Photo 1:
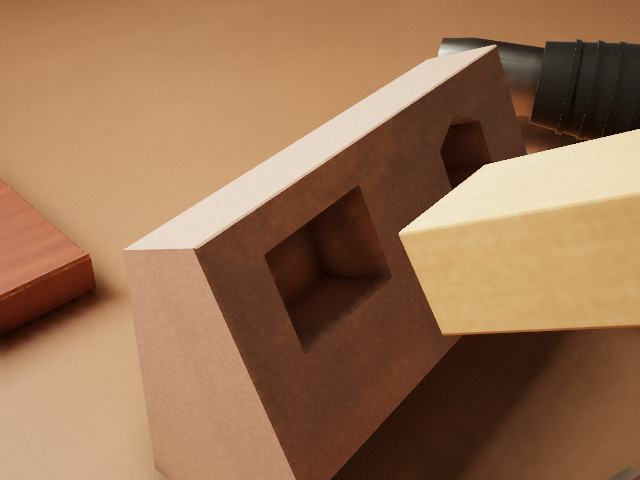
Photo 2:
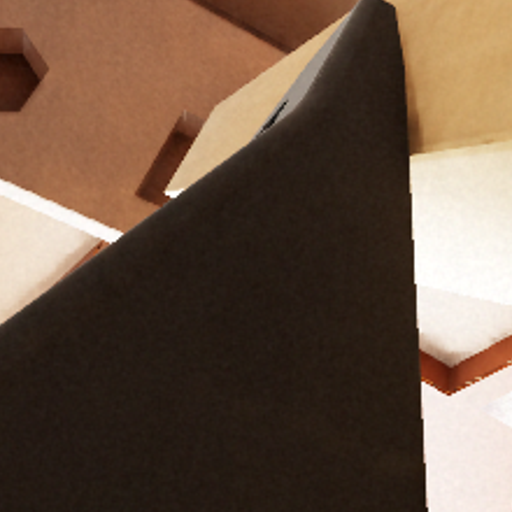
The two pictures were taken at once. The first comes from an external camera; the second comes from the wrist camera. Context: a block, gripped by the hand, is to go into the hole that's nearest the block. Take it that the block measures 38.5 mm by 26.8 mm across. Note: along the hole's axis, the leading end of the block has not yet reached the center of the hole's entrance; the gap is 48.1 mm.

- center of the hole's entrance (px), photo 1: [333, 266]
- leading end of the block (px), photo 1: [463, 246]
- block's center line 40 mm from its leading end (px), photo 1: [619, 224]
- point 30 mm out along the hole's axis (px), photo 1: [417, 266]
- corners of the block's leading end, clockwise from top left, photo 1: [396, 233], [483, 164], [521, 258], [442, 336]
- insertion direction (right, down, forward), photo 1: [-0.72, 0.02, 0.70]
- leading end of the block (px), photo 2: [252, 180]
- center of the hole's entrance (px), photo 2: [219, 179]
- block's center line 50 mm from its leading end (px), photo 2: [301, 173]
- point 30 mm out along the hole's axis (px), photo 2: [241, 165]
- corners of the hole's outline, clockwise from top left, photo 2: [183, 109], [295, 166], [255, 251], [133, 195]
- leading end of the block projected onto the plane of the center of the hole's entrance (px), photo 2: [215, 201]
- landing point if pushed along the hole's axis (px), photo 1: [320, 249]
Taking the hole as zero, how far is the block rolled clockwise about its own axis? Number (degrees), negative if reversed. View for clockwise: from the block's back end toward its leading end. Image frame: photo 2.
1
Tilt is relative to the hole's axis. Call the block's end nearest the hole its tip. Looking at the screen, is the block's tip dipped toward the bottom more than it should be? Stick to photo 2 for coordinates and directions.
No
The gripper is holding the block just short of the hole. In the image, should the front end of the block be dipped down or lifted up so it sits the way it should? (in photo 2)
down
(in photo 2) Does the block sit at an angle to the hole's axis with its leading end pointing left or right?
right
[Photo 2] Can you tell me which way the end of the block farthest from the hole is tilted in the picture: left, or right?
Left
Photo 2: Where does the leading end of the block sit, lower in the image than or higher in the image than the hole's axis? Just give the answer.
lower
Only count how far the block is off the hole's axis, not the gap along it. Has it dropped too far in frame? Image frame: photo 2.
Yes
